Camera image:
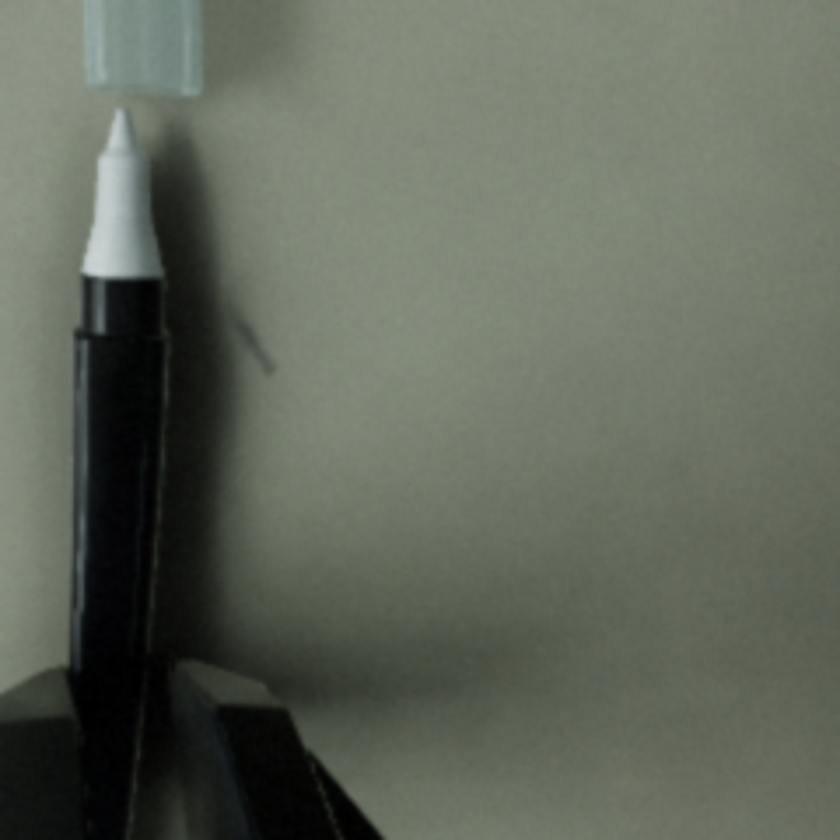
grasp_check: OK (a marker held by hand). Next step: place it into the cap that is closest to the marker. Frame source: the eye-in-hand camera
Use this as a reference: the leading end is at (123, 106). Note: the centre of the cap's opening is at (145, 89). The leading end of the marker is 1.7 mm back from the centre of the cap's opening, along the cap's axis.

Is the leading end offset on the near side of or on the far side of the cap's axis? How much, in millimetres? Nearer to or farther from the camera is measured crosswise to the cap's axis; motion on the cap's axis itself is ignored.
Unclear from this view: somewhere between 5 mm to the near side and 9 mm to the far side. A closer look or another angle would help.
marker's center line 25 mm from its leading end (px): (121, 345)
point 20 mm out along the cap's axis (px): (145, 285)
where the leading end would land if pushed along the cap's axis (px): (123, 90)
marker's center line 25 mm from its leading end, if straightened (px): (122, 345)
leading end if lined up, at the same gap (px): (145, 106)
